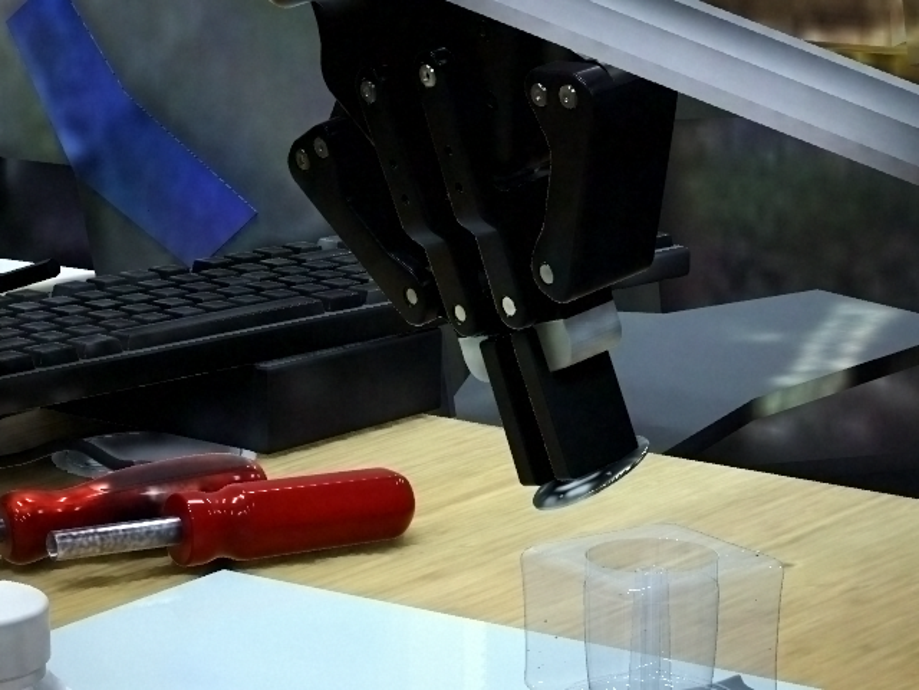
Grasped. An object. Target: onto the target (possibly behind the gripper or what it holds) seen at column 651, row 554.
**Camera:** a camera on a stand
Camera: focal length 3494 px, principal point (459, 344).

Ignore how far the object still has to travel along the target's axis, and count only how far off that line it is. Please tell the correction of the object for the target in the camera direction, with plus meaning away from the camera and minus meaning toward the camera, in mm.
-24.5 mm
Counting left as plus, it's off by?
14.4 mm
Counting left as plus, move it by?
-14.4 mm
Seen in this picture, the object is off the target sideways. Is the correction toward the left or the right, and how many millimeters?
Toward the right, 14.4 mm
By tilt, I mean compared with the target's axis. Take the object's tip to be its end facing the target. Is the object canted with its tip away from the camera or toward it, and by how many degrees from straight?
Tip away from the camera, 5°
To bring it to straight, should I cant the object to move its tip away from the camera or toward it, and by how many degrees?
Tip toward the camera, 5°
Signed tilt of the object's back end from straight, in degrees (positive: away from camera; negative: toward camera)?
-5°
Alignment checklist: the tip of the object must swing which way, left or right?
left
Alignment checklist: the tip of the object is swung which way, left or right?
right
